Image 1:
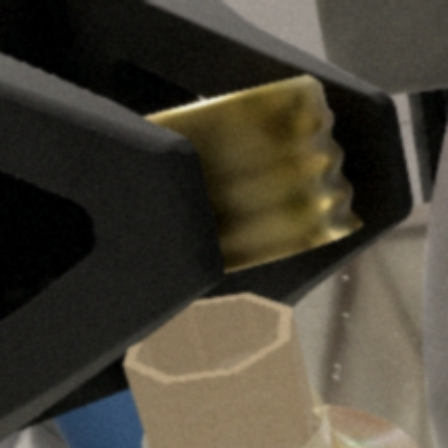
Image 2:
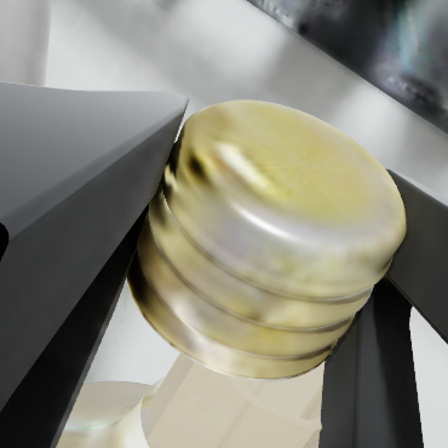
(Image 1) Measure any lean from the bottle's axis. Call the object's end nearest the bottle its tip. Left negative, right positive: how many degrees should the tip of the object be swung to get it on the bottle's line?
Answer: -2°

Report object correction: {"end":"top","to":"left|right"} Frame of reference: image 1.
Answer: {"end":"top","to":"right"}

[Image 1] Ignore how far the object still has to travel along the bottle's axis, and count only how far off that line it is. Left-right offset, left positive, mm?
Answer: -8 mm

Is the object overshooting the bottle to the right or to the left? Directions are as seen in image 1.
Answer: right

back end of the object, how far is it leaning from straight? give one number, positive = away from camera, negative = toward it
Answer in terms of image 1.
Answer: +18°

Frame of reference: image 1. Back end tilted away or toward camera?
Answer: away

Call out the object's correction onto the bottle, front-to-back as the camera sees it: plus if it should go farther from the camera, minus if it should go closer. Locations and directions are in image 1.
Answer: -5 mm
